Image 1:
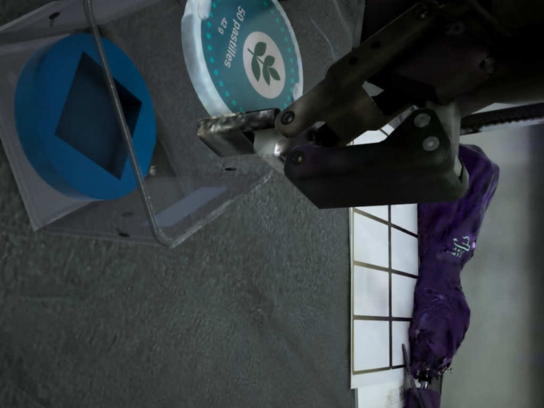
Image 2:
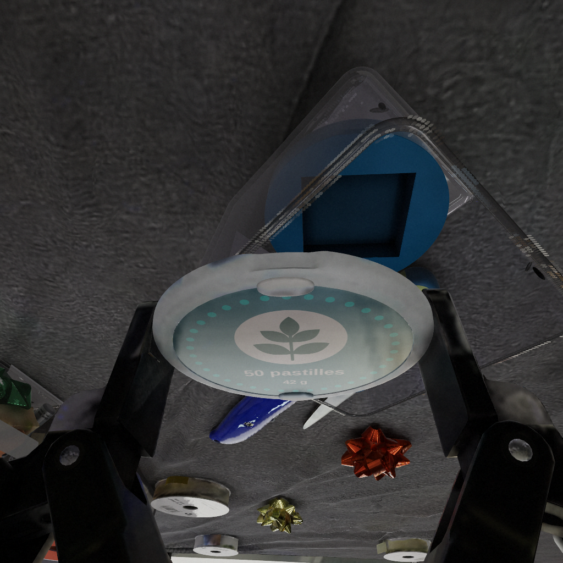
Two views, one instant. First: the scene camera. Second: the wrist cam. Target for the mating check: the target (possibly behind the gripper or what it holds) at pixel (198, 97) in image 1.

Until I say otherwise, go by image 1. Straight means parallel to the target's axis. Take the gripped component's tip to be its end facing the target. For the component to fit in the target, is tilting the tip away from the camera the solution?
No

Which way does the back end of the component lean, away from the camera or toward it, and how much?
Toward the camera, 7 degrees.

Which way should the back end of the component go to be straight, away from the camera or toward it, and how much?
Away from the camera, 7 degrees.

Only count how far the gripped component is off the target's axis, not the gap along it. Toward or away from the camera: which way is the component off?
Away from the camera

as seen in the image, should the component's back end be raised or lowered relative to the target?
it should be lowered.

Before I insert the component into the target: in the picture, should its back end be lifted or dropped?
Dropped

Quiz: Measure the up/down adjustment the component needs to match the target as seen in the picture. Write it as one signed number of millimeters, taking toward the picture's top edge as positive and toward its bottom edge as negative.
-12 mm
